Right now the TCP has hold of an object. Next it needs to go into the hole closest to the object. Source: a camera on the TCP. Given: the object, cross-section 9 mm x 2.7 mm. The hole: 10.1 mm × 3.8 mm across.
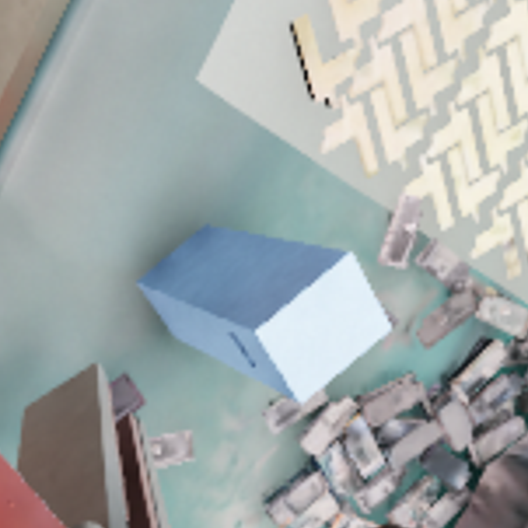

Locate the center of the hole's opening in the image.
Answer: (242, 349)

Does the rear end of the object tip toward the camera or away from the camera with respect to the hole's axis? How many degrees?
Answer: away, 1.3°

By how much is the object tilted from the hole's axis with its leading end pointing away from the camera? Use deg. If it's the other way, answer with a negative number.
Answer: -1.3

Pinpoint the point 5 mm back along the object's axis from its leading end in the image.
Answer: (119, 400)

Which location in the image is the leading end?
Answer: (136, 387)

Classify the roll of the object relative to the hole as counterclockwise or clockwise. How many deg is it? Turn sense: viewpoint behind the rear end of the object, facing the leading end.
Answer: Can't tell exactly from this view: somewhere between 23.0° clockwise and 18.0° counterclockwise. I'd look again from closer, or from another side.

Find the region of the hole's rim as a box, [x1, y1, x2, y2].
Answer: [227, 330, 257, 367]

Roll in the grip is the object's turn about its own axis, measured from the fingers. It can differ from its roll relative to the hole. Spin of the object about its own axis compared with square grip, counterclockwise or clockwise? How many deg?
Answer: Hard to tell from this view: probably between 23.0° clockwise and 19.0° counterclockwise. A closer look or another angle would help.

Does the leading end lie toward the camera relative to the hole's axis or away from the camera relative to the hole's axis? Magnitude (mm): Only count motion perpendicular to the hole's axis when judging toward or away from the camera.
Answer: Can't tell exactly from this view: somewhere between 6 mm toward and 9 mm away. A closer look or another angle would help.

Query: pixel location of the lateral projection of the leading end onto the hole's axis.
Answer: (161, 416)

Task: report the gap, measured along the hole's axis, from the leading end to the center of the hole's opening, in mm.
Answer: 24 mm

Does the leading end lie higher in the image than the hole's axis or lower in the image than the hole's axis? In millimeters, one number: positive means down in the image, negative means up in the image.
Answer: -9

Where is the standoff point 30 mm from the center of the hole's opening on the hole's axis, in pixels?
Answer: (140, 433)

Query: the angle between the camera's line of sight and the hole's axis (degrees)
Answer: 76.7°

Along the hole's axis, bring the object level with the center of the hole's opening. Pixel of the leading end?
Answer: (217, 320)
